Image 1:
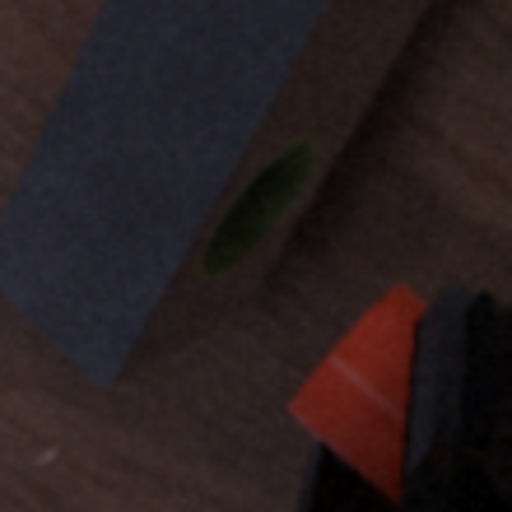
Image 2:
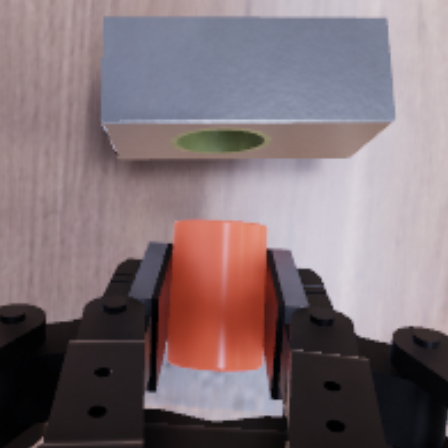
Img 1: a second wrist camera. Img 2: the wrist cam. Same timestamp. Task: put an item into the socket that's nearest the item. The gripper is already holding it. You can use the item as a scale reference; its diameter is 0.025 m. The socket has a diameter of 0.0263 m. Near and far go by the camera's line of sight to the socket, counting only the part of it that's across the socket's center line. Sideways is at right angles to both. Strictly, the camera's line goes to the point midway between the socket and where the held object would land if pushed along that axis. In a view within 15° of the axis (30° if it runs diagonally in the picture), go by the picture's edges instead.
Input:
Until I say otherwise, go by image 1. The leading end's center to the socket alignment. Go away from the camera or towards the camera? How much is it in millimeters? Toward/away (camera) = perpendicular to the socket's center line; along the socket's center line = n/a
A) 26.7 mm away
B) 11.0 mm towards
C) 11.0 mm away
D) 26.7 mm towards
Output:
C
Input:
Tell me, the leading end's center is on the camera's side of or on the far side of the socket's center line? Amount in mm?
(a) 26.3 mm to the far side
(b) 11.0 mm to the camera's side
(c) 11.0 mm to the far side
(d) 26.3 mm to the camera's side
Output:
b
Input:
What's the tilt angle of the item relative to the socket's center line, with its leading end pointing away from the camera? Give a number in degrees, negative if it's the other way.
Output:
-3
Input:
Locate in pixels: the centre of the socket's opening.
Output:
(259, 209)
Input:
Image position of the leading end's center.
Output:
(345, 347)
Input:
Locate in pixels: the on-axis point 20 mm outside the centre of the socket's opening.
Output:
(356, 287)
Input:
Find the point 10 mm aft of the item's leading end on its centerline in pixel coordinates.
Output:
(397, 392)
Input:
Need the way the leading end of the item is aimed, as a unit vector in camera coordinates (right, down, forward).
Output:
[-0.74, -0.60, 0.31]
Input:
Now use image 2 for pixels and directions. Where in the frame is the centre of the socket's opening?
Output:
(220, 142)
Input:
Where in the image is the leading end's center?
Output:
(220, 224)
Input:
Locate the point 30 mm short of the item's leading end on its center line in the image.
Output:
(215, 340)
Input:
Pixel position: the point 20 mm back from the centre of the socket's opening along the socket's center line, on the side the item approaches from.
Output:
(221, 208)
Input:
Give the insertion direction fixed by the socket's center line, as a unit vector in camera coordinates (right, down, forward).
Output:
[-0.01, -0.98, 0.21]
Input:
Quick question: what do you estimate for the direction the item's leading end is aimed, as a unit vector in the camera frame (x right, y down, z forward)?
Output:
[0.05, -0.98, 0.18]
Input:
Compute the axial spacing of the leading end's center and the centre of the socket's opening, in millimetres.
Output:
26.5 mm
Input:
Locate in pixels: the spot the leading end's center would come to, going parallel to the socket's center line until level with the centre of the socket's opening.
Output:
(218, 129)
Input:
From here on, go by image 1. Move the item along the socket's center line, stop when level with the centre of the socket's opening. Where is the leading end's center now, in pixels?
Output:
(211, 237)
